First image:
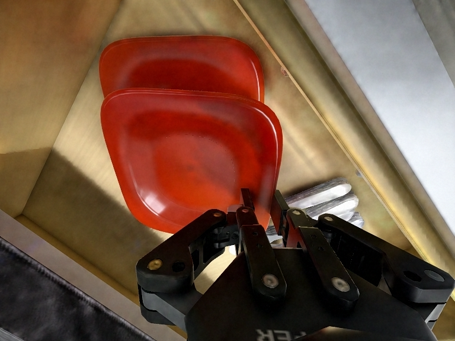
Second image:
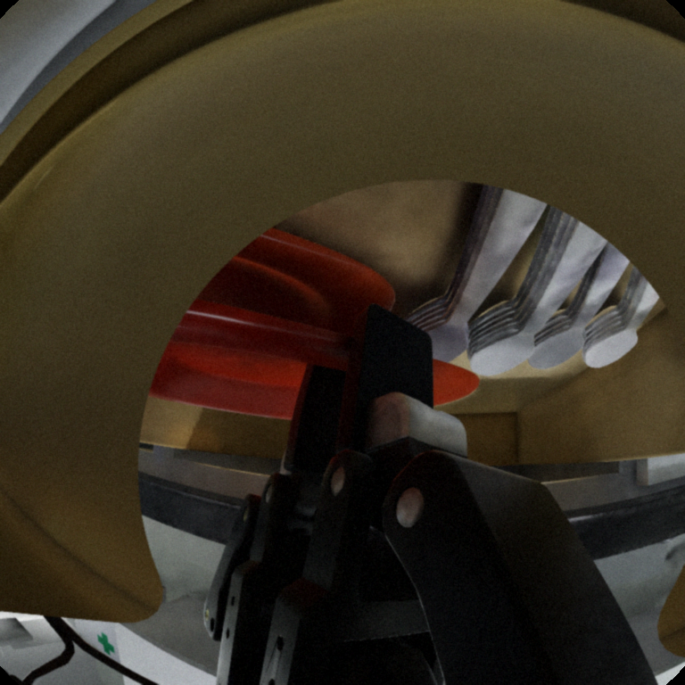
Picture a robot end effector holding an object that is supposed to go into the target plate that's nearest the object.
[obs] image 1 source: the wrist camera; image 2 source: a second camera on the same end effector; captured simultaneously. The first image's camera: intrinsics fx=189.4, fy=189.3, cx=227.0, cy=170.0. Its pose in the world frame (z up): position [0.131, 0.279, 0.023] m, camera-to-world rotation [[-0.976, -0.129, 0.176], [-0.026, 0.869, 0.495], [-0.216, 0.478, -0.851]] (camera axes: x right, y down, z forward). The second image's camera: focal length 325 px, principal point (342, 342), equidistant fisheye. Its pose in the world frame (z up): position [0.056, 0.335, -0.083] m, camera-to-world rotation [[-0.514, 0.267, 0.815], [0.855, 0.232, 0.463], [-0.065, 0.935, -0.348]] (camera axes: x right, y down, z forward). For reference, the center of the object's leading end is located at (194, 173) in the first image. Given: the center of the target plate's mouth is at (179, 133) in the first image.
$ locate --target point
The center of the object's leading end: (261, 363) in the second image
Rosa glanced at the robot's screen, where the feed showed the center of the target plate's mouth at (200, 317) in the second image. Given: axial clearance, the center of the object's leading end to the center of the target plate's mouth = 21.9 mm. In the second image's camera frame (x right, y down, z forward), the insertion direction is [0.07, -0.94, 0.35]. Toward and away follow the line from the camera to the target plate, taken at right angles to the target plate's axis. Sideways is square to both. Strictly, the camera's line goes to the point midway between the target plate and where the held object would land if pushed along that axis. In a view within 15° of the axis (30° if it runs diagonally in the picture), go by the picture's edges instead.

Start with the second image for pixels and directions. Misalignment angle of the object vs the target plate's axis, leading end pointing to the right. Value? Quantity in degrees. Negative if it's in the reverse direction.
-1
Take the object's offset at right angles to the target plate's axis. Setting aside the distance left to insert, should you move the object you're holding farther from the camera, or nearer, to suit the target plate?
Farther
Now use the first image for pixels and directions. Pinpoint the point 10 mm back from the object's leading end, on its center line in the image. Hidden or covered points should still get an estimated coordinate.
(190, 179)
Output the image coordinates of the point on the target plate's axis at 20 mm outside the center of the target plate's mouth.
(170, 140)
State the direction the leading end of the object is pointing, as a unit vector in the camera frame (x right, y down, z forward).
[0.20, -0.50, 0.84]
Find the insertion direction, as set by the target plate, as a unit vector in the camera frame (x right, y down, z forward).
[0.22, -0.48, 0.85]
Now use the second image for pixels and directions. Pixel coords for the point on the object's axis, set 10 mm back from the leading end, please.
(259, 384)
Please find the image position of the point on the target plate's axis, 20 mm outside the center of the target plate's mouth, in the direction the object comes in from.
(191, 355)
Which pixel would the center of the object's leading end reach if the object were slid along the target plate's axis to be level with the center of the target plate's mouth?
(268, 318)
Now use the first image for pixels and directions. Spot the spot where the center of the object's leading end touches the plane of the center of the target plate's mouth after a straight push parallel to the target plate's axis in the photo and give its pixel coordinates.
(201, 163)
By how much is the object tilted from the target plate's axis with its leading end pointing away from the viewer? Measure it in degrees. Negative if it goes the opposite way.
0
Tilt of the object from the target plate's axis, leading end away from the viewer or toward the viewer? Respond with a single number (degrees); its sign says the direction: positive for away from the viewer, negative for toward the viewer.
0
